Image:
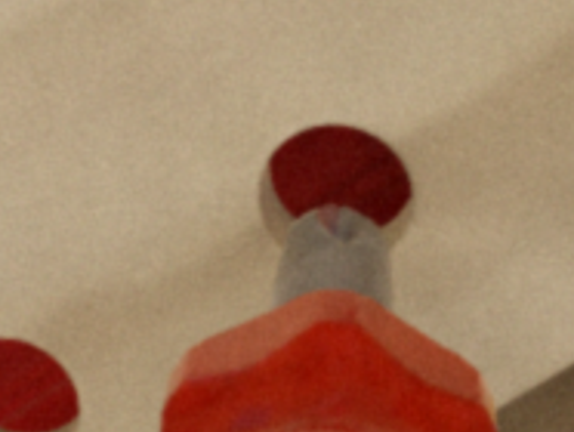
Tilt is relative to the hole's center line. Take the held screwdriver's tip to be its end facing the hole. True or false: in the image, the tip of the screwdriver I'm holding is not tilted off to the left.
False
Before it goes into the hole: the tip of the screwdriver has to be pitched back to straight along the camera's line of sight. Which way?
Toward the lens
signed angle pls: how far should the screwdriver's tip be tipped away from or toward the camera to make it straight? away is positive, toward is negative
-3°
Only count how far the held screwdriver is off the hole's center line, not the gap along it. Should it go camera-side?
No.
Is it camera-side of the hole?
Yes.
